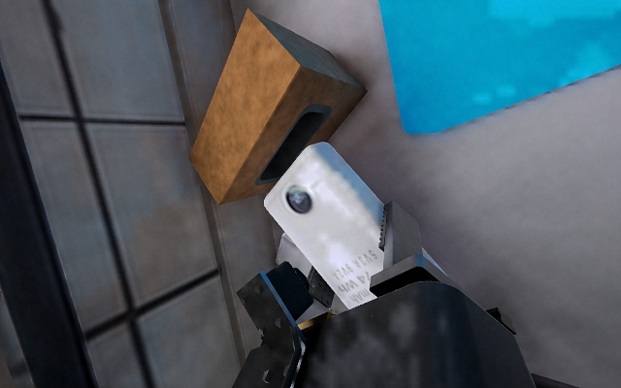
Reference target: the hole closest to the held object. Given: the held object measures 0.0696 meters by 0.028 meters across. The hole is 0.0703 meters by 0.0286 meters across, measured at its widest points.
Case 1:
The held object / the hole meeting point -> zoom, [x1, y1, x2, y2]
[170, 40, 450, 320]
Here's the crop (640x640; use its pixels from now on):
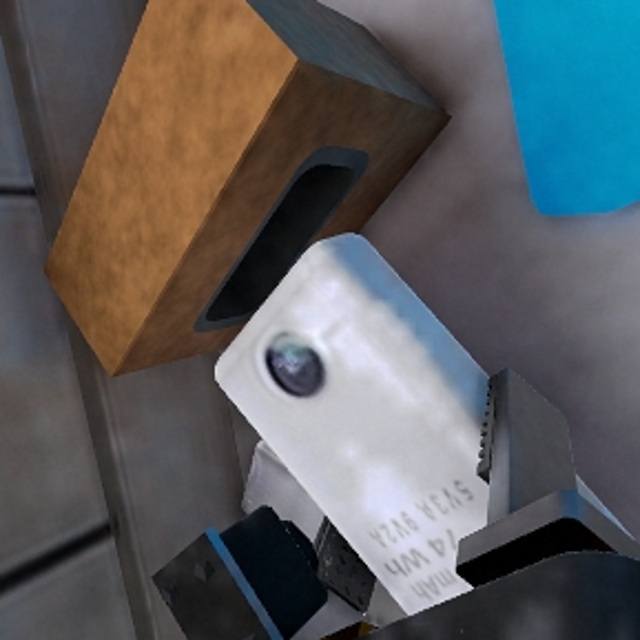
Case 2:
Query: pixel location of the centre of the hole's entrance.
(276, 250)
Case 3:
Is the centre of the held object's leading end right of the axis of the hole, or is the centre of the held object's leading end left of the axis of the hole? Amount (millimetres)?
11 mm left
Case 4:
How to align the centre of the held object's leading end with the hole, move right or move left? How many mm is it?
11 mm right
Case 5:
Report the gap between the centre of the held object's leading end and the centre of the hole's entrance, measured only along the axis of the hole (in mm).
14
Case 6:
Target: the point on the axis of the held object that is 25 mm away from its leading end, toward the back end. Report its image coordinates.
(324, 359)
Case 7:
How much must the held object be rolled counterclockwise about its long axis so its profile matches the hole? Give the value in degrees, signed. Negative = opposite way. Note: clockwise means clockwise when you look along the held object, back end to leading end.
-2
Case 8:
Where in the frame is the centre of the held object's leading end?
(274, 301)
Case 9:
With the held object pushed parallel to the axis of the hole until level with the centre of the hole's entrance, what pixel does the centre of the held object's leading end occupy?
(251, 269)
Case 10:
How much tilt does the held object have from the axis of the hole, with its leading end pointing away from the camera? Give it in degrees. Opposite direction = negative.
-8
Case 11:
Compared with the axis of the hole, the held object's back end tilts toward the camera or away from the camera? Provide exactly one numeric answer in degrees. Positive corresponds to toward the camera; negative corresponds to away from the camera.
-8
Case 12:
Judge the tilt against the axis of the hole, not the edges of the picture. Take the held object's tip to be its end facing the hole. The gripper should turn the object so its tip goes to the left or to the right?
So the tip goes to the right.
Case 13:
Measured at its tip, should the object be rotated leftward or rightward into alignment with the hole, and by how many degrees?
Rightward, 3°
